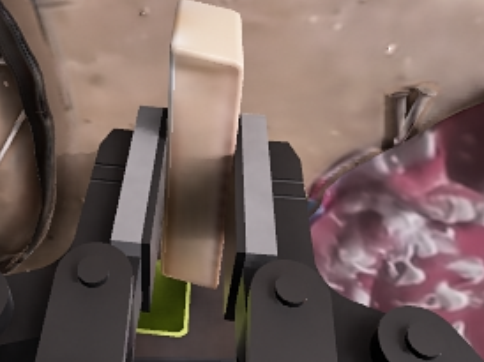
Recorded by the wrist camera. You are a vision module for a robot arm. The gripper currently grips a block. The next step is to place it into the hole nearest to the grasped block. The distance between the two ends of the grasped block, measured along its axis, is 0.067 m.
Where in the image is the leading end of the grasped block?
(191, 256)

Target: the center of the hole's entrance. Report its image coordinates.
(149, 292)

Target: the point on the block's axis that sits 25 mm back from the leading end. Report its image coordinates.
(198, 187)

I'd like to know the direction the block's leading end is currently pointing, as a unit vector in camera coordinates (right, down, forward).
[-0.02, 0.77, 0.64]

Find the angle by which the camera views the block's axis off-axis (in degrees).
38

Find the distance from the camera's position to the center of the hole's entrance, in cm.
15.9 cm

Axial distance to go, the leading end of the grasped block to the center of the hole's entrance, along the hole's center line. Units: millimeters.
11.2 mm

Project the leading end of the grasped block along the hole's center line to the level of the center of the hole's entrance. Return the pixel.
(195, 288)

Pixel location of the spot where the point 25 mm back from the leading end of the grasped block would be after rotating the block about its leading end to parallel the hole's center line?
(182, 175)

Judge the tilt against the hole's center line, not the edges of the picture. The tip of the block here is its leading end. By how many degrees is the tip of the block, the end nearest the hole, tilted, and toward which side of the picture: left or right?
7° to the left

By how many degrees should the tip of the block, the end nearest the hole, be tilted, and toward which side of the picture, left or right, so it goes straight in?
7° to the right

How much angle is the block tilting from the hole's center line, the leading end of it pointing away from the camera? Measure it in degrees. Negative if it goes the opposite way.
11

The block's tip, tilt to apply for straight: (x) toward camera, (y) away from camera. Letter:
x

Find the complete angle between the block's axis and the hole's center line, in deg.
13
